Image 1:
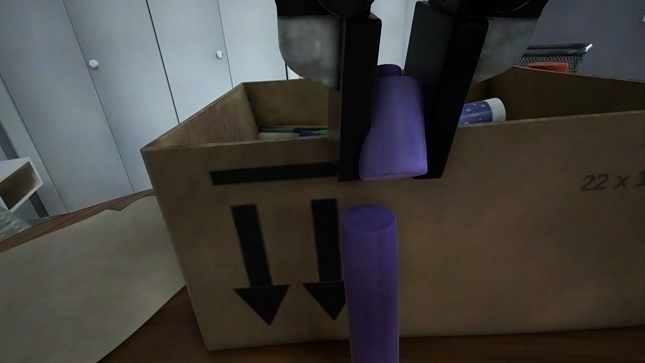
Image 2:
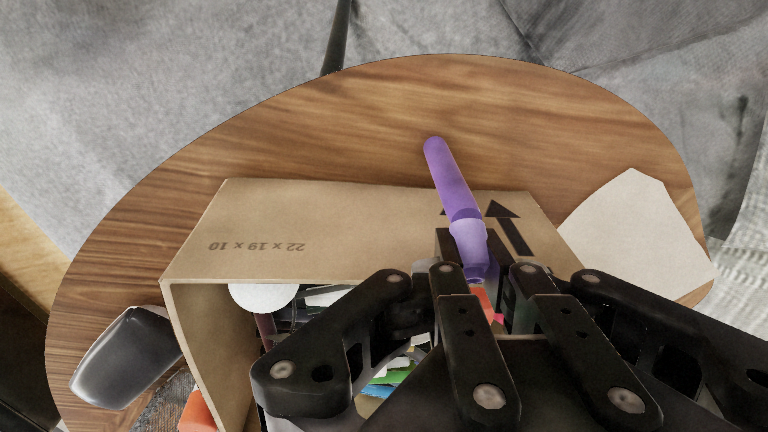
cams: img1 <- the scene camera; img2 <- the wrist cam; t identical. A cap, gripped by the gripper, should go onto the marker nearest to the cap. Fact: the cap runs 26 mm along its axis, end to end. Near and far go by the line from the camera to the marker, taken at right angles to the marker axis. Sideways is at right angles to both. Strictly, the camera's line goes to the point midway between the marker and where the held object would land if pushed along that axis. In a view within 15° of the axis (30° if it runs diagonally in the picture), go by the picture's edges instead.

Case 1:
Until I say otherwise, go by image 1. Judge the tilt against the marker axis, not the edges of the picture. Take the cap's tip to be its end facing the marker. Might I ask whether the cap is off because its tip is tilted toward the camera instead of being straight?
Yes
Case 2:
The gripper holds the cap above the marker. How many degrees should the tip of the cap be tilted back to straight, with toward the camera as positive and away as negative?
-28°
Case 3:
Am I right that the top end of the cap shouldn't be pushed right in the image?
No
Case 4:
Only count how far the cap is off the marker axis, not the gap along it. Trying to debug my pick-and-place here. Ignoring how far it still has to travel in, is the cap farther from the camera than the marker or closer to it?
Closer
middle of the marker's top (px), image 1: (367, 216)
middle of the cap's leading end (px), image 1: (393, 177)
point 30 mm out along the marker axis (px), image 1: (365, 110)
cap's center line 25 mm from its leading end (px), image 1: (384, 75)
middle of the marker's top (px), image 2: (466, 220)
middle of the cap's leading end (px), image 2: (466, 225)
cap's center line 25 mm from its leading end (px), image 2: (472, 278)
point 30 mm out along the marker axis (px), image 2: (482, 260)
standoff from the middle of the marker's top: 15.3 mm
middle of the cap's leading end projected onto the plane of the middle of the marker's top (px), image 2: (459, 206)
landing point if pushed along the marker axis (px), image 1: (392, 230)
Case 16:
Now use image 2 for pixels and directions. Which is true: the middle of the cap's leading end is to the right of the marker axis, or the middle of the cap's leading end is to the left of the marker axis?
left
